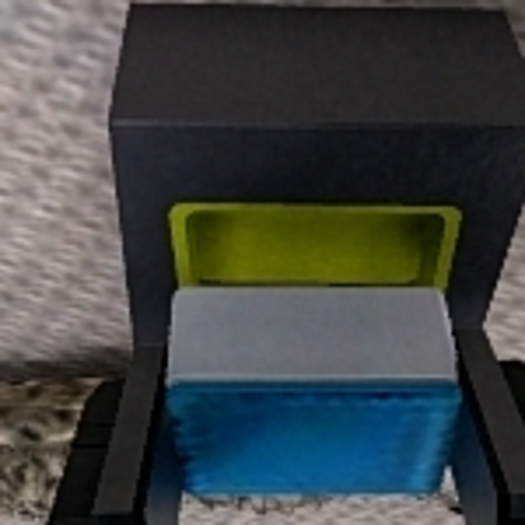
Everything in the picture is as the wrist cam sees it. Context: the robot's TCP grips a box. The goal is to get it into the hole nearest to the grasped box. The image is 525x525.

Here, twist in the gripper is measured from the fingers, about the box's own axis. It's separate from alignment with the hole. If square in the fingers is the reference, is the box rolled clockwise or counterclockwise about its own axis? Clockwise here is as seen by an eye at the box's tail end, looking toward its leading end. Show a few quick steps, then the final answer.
Across its leading end, its midline runs from [178, 340] to [435, 340]
Square in the fingers, that would run from [179, 346] to [436, 334]
So it's rolled about 5° clockwise
Final answer: clockwise
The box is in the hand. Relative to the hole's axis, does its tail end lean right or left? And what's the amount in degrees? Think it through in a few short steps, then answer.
Leading end at [307, 340]
10 mm back along its center line: [310, 392]
If it were straight, that would be at [310, 392]
The difference has a component of 0.3 px left
At about 6.05 px/mm, that's 0.3 / 6.05 = 0.0 mm
Its tail end leans asin(0.0 / 10) = 0° that way
Final answer: 0 deg
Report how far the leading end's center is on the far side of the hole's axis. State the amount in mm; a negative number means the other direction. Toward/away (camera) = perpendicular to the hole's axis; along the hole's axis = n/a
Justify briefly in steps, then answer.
Leading end at [307, 340], hole at [313, 274]
Gap along the axis ≈ 16.4 mm
Pushed straight in, it lands at [302, 265]
Its miss has a component of 9.8 px towards the camera
Scale that way ≈ 3.33 px/mm
Offset = 9.8 / 3.33 = 2.9 mm
Final answer: -2.9
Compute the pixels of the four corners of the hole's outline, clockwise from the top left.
[185, 211], [453, 213], [423, 329], [190, 329]
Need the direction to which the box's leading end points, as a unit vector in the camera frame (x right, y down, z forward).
[-0.02, -0.65, 0.76]
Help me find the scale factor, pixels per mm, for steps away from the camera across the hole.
3.3
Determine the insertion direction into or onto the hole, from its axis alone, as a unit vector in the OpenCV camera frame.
[-0.03, -0.65, 0.76]
